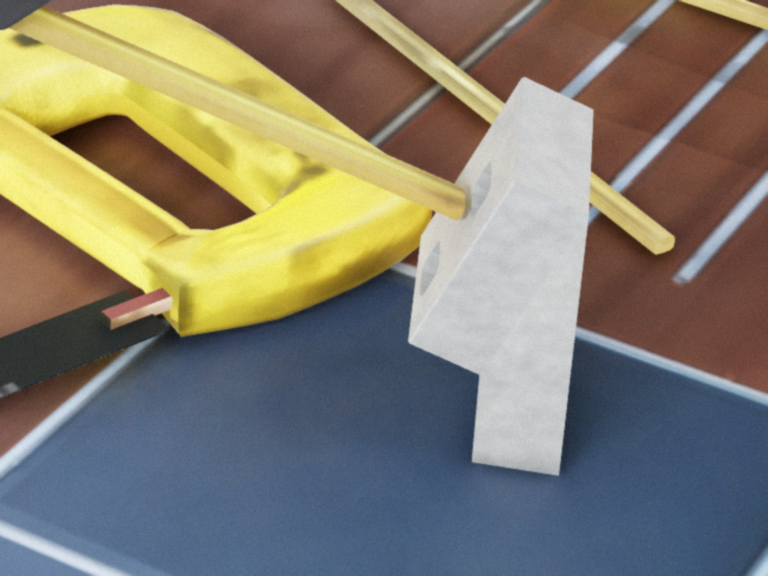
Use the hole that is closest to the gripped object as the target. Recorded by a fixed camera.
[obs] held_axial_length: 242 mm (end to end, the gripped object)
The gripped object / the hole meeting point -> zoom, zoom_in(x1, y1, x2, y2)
zoom_in(310, 70, 570, 330)
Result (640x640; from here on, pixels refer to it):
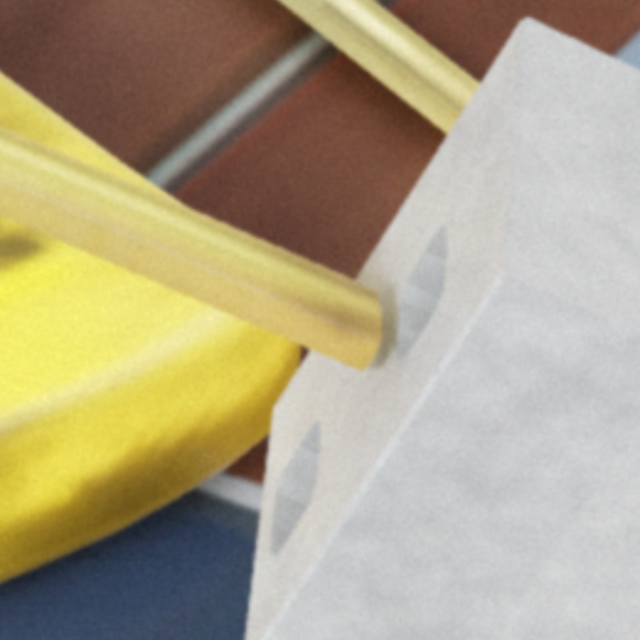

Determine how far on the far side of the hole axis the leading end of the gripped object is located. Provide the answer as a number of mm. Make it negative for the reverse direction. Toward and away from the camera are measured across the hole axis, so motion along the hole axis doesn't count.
5.0

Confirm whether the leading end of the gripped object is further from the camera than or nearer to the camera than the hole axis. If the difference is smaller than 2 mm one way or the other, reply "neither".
Further
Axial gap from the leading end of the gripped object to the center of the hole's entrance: 2.1 mm
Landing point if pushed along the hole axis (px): [388, 339]
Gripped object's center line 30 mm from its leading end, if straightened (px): [88, 201]

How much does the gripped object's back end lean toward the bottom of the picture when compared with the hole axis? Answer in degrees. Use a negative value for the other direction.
1
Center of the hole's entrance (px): [422, 293]

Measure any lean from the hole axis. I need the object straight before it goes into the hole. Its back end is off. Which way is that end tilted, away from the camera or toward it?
Toward the camera.
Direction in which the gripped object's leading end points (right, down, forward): [0.88, 0.37, 0.31]
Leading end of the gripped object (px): [368, 330]
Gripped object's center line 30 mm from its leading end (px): [92, 211]
